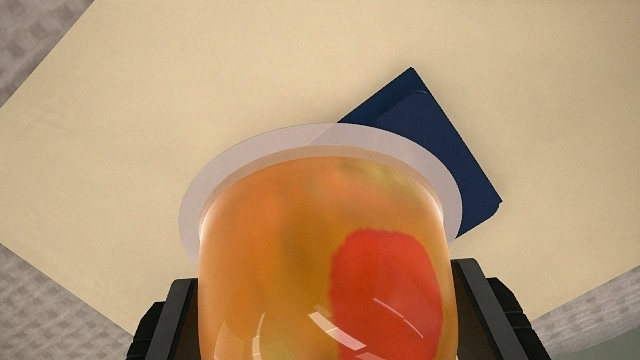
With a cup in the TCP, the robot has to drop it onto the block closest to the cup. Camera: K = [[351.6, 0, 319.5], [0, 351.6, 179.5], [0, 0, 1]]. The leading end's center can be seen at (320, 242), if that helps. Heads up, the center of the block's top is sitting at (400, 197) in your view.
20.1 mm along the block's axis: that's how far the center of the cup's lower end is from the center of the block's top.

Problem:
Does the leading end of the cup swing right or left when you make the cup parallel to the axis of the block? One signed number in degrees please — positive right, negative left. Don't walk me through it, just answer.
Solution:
-3
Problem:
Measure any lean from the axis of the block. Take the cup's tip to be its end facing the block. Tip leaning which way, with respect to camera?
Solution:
Toward the camera.
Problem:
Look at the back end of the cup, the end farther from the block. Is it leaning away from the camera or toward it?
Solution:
Away
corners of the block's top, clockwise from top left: (287, 185), (423, 81), (508, 208), (383, 285)
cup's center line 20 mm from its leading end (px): (324, 299)
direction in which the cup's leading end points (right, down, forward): [-0.05, -0.68, 0.73]
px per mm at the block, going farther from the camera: 2.3
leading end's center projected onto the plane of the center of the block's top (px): (318, 211)
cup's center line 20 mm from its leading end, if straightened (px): (322, 284)
